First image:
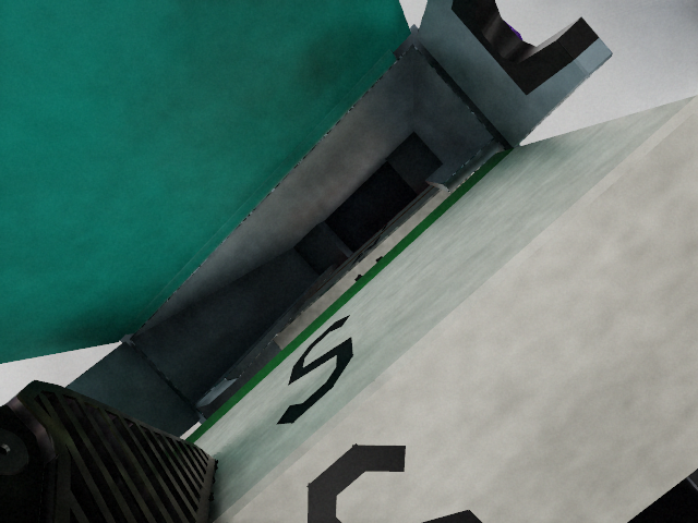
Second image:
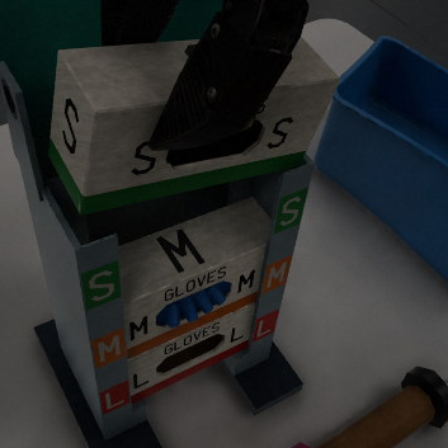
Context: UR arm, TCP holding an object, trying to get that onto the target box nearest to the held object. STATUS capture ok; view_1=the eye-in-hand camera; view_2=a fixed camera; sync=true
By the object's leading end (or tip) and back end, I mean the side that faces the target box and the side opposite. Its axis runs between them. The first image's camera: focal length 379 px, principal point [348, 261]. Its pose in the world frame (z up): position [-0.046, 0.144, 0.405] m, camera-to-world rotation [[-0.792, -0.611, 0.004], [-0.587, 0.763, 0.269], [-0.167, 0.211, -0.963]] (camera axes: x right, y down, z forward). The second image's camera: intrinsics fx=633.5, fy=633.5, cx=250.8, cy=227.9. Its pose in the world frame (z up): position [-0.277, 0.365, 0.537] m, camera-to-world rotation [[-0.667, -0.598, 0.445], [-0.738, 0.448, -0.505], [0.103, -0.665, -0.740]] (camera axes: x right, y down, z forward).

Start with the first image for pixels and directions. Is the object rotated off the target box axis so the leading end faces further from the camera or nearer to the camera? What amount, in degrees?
5° further

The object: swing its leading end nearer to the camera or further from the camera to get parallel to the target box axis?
nearer

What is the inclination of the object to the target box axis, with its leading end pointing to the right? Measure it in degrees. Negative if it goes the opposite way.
-10

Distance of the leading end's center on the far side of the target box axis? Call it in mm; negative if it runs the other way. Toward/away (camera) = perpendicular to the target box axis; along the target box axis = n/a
-1

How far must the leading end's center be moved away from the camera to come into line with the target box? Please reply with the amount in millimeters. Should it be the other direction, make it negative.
1

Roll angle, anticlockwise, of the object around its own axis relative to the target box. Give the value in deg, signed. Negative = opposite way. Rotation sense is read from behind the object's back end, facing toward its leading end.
0
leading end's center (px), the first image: [373, 356]
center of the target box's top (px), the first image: [388, 290]
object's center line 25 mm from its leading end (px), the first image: [381, 397]
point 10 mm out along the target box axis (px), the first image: [387, 296]
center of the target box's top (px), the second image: [180, 250]
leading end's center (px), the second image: [183, 162]
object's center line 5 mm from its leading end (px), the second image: [185, 155]
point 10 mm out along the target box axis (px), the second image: [180, 240]
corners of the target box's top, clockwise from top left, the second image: [63, 265], [253, 194], [287, 236], [91, 318]
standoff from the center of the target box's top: 77 mm
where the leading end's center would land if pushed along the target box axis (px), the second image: [180, 249]
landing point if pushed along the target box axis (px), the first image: [388, 289]

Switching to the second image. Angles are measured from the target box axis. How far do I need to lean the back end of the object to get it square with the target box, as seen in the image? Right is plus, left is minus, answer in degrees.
-11°

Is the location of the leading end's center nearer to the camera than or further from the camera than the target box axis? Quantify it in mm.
1 mm further

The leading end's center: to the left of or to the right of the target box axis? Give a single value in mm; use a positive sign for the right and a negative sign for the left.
0
